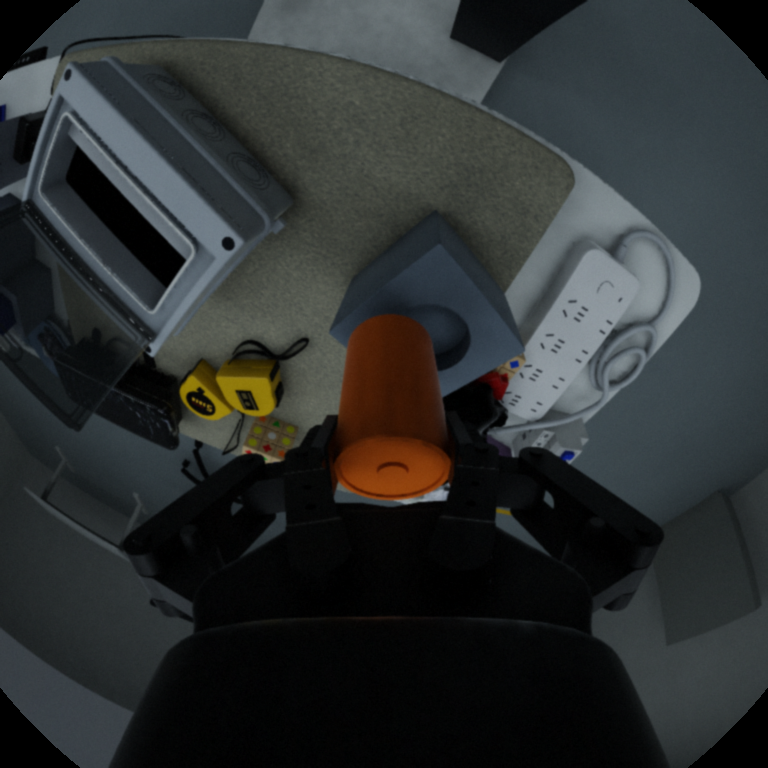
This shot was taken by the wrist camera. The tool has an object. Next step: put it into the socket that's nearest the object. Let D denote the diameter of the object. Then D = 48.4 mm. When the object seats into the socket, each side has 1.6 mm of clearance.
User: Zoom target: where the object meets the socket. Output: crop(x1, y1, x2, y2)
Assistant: crop(260, 210, 550, 500)
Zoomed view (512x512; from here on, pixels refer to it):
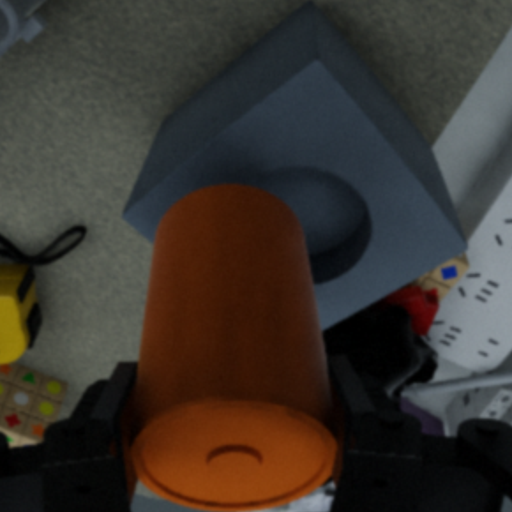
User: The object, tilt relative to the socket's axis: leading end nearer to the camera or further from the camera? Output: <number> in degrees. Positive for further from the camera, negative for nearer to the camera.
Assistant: 0
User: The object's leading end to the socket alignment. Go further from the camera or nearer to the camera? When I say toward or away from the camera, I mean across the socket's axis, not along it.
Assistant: Further
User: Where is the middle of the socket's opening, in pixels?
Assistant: [298, 230]
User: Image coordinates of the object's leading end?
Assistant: [229, 247]
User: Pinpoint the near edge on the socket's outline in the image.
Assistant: [305, 166]
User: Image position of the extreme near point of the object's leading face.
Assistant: [231, 182]
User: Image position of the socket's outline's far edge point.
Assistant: [291, 286]
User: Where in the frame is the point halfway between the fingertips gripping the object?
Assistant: [233, 400]
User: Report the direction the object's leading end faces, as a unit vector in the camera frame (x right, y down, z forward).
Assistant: [0.00, -0.68, 0.73]
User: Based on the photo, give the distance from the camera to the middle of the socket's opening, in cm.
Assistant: 21.3 cm
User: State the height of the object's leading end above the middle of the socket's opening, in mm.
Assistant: 21.6 mm
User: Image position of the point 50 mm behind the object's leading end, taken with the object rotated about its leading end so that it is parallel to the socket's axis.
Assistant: [211, 363]
